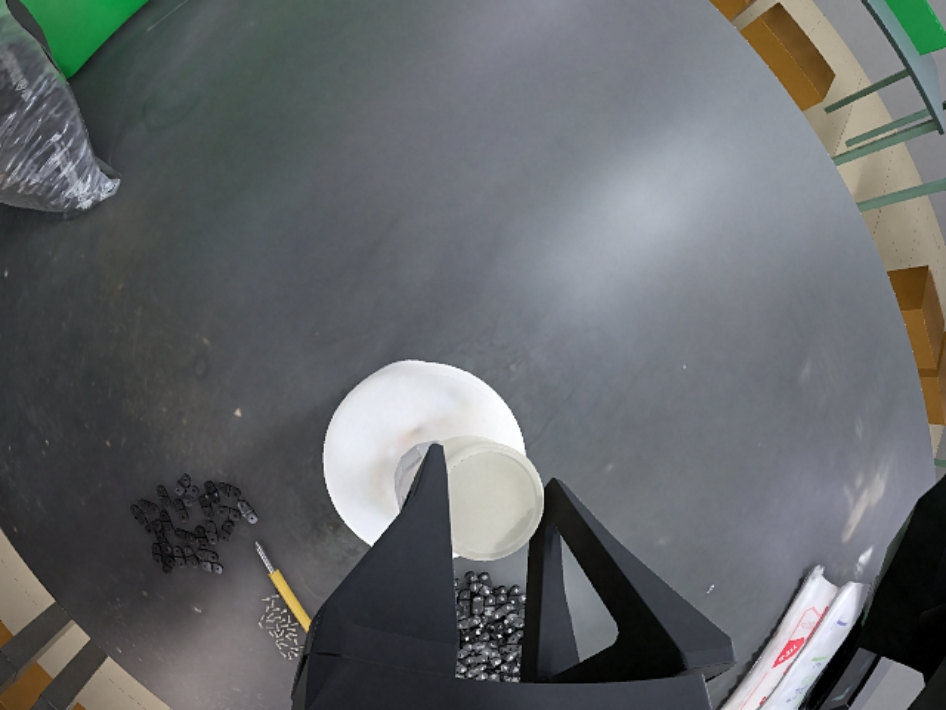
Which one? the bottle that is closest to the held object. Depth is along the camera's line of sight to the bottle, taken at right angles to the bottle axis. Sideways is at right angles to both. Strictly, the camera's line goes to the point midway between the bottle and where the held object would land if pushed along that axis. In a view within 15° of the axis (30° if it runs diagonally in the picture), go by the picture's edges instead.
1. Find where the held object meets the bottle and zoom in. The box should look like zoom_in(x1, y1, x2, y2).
zoom_in(350, 340, 620, 610)
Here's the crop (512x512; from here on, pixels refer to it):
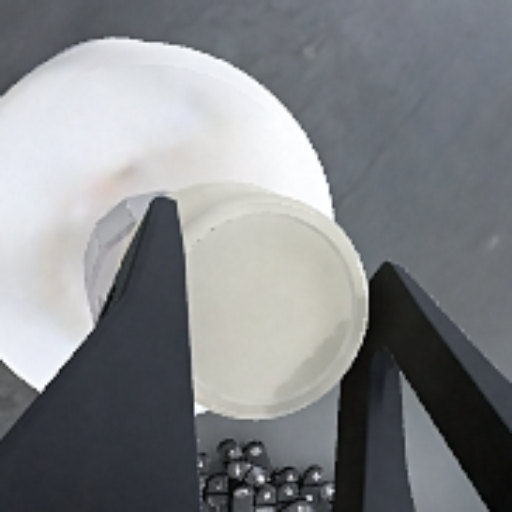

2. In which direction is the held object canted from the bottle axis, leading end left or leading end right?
Left

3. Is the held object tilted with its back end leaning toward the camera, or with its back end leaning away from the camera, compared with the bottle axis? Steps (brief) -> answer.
Leading end at (222, 287)
20 mm back along its center line: (253, 306)
If it were straight, that would be at (246, 325)
The difference has a component of 13.3 px toward the camera
At about 5.61 px/mm, that's 13.3 / 5.61 = 2.4 mm
Its back end leans asin(2.4 / 20) = 7° that way, so its leading end points away from the camera
=> Toward

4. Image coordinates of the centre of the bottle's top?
(171, 293)

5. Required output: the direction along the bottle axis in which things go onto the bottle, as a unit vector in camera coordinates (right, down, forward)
[-0.20, 0.00, 0.98]

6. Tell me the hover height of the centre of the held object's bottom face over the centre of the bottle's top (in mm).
6.3 mm

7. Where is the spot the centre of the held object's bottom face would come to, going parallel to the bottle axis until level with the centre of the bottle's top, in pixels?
(216, 277)
